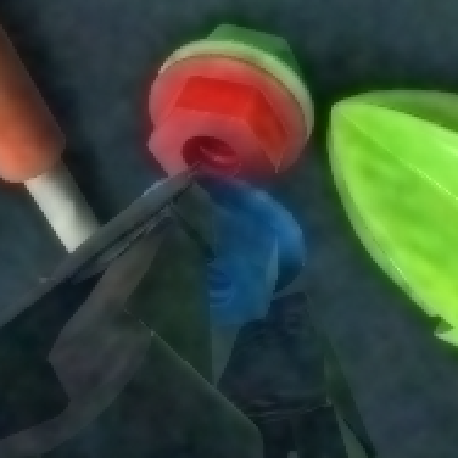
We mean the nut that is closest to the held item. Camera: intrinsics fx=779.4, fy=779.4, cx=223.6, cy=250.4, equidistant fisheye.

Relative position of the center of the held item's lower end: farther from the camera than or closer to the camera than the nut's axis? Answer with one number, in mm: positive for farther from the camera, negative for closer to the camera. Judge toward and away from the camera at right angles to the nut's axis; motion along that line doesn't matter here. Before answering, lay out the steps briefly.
Leading end at (219, 235), nut at (210, 159)
Gap along the axis ≈ 13.0 mm
Pushed straight on, it lands at (237, 188)
Its miss has a component of 17.0 px farther from the camera
Scale that way ≈ 3.21 px/mm
Offset = 17.0 / 3.21 = 5.3 mm
Final answer: 5.3
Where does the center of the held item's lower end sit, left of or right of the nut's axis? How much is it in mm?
Right, 7.3 mm
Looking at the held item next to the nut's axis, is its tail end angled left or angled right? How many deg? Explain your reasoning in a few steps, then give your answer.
Leading end at (219, 235)
10 mm back along its center line: (206, 273)
If it were straight, that would be at (205, 275)
The difference has a component of 0.7 px right
At about 5.29 px/mm, that's 0.7 / 5.29 = 0.1 mm
Its tail end leans asin(0.1 / 10) = 1° that way, so its leading end points left
Final answer: Right, 1 deg
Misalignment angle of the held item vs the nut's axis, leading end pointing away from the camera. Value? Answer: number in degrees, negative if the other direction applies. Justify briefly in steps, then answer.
If it were straight, the held item would be seen about 53° from end-on
It's seen about 49° from end-on
Its tail end leans 53 - 49 = 4° closer to the camera, so its leading end points farther from the camera
Final answer: 4
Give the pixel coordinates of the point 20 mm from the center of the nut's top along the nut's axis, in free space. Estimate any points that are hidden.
(179, 233)
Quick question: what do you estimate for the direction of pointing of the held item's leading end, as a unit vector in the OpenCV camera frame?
[0.25, -0.73, 0.64]
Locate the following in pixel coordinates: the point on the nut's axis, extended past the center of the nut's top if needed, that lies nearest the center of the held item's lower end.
(190, 206)
